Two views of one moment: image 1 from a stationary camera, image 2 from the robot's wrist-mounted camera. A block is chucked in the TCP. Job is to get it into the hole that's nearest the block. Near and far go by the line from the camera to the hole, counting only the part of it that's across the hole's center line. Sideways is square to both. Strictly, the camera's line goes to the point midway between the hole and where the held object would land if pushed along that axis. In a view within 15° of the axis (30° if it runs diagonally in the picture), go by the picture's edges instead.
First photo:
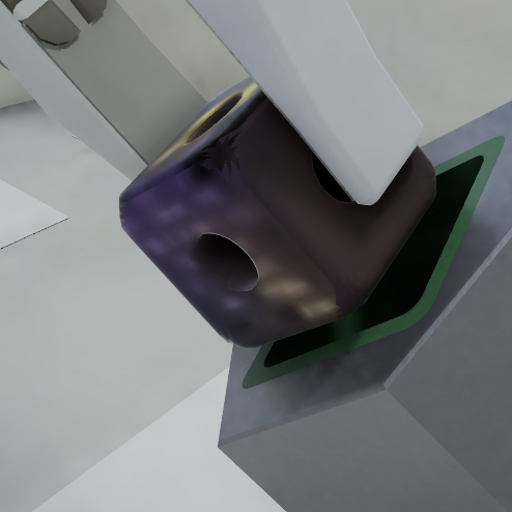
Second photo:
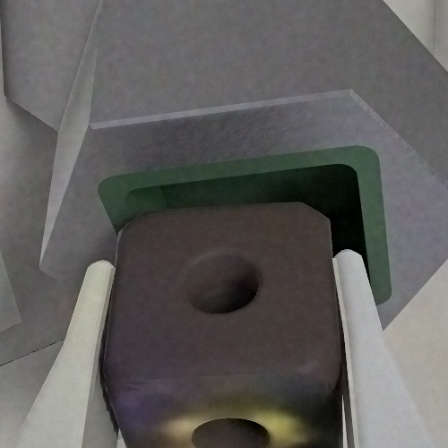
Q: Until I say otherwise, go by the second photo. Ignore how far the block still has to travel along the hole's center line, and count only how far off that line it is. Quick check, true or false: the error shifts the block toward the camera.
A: False
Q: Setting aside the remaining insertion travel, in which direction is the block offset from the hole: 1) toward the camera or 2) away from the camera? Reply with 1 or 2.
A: 2
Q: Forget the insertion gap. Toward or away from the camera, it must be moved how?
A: Toward the camera
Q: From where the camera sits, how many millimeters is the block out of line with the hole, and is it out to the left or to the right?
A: 4.1 mm, to the left
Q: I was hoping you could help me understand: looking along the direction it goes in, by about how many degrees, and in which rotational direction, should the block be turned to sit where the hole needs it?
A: 4.9° counterclockwise
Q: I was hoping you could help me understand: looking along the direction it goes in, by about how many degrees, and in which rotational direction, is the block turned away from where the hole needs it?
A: 4.9° clockwise
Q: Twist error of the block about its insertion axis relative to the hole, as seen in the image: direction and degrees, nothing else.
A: clockwise 4.9°
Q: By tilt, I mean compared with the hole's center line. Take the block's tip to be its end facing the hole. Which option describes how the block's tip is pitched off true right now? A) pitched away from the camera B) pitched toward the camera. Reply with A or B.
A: A
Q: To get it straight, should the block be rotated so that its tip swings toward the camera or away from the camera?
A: Toward the camera
